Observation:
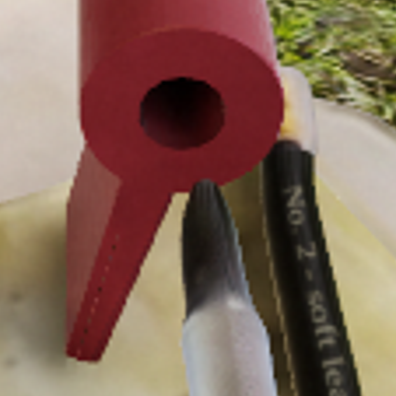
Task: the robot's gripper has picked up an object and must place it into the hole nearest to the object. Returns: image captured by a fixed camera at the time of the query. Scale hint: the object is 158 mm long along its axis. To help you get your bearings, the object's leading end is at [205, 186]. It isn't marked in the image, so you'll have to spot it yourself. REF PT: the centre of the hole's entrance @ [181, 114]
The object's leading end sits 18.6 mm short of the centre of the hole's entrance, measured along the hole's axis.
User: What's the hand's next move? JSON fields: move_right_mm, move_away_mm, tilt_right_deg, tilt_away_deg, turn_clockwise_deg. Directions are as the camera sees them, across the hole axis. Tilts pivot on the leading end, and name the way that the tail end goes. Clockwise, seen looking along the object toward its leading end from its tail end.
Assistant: {"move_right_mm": -2.1, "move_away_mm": 1.7, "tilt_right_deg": 0, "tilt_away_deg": -9, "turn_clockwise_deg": 0}
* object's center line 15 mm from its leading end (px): [215, 278]
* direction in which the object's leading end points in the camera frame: [-0.01, -0.68, 0.73]
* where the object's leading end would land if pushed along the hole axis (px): [195, 103]
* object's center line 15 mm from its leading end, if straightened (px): [213, 264]
